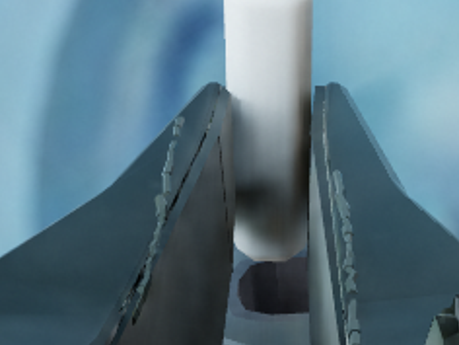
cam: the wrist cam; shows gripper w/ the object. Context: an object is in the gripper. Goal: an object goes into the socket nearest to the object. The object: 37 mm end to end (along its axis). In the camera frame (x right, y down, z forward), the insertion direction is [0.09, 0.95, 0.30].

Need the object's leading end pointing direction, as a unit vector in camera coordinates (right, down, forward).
[0.00, 0.85, 0.53]
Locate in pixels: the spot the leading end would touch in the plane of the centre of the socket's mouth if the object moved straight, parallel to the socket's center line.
(273, 269)
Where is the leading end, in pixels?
(271, 247)
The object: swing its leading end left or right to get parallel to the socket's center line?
Right
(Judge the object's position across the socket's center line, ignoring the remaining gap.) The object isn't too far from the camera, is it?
Yes, it is.
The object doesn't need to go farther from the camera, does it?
No, it doesn't.
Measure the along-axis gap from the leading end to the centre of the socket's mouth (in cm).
0.3 cm
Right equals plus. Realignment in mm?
2 mm
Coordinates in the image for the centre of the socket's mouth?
(295, 284)
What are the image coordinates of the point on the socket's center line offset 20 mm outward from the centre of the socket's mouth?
(278, 115)
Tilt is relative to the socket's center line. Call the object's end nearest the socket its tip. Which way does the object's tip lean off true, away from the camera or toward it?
Away
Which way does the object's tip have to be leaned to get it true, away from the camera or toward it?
Toward
